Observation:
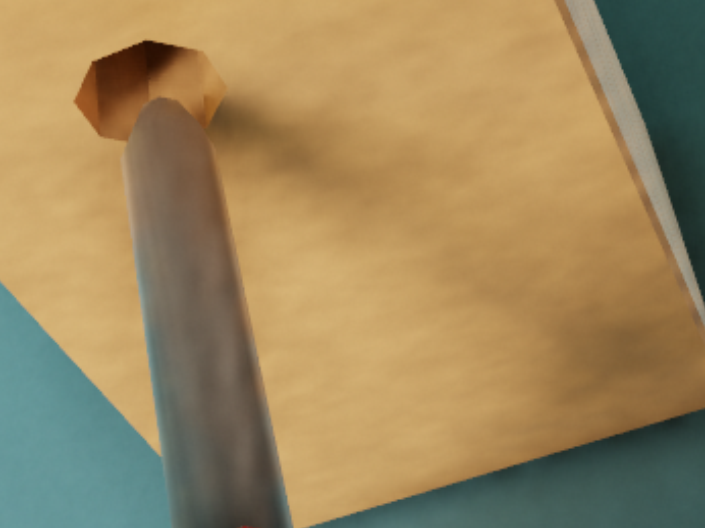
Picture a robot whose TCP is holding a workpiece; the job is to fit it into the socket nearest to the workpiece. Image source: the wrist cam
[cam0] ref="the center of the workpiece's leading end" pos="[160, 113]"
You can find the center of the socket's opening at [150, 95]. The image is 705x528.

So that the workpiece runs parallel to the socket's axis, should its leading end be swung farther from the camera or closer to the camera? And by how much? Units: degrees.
Closer, 11 deg
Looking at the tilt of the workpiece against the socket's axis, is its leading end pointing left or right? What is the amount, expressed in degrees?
Left, 2 deg
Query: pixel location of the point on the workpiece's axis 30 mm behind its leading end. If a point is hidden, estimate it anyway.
[226, 493]
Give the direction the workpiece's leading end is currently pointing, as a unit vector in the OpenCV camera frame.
[-0.08, -0.63, 0.77]
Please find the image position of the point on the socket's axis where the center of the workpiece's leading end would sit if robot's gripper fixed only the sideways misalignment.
[152, 113]
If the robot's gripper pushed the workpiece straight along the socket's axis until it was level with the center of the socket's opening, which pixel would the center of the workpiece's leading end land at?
[158, 94]
